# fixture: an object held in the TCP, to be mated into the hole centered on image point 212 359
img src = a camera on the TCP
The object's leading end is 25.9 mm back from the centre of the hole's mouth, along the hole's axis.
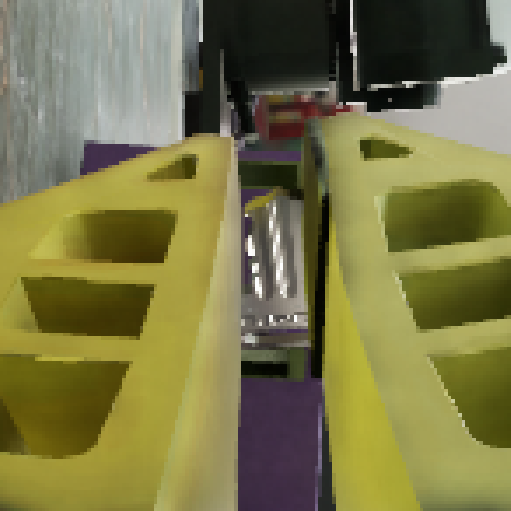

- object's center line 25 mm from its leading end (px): [285, 283]
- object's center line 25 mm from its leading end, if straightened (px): [290, 316]
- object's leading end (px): [291, 342]

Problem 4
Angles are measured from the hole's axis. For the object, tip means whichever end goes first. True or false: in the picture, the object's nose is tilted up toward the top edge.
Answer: False

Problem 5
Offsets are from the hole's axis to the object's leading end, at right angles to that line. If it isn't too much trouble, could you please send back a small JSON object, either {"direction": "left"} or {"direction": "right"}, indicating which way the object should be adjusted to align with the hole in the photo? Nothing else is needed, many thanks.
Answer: {"direction": "left"}

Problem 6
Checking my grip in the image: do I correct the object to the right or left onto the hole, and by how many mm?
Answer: Left, 15.1 mm
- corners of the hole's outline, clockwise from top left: [139, 340], [289, 350], [288, 376], [136, 366]

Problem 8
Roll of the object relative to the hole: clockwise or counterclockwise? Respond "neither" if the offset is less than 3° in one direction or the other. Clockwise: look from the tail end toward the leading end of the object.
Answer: counterclockwise

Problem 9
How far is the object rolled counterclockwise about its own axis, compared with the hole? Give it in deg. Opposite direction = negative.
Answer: 6
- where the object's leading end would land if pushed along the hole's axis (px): [292, 361]
